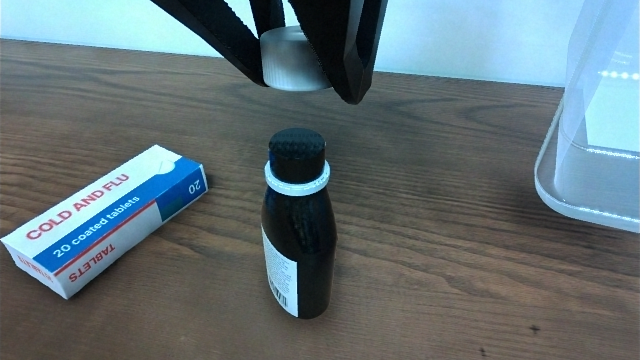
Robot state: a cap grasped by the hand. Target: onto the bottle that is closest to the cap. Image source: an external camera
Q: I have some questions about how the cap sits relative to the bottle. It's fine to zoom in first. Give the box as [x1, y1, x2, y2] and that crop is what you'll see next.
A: [190, 0, 410, 220]
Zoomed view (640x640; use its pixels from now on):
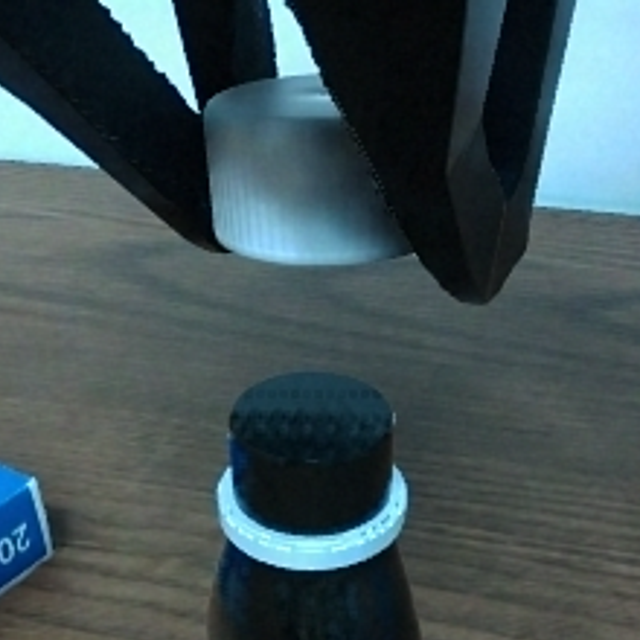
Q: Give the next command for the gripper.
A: Swing the cap's tail end 3.4 deg right and 6.1 deg closer to the camera, pivoting on its bottom. Move the cap 3.4 mm left and 4.9 mm farther from the camera. Then slide it straight on.
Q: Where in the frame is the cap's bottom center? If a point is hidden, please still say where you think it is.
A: (336, 225)
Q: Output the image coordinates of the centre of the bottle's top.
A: (311, 413)
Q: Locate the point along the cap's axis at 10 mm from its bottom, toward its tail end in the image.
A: (331, 142)
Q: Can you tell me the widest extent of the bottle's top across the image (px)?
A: 169
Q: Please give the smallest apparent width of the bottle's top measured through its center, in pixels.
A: 93
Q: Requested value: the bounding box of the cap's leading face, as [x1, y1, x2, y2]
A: [215, 192, 456, 266]
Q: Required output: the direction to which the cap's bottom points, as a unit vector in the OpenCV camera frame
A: [0.03, 0.83, 0.55]
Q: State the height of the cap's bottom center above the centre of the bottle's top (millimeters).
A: 31.4
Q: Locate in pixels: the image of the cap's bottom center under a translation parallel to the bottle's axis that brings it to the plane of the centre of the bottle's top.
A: (335, 432)
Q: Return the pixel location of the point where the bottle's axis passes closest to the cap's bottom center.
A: (309, 209)
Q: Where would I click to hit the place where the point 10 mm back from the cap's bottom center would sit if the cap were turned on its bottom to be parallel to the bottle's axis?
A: (336, 145)
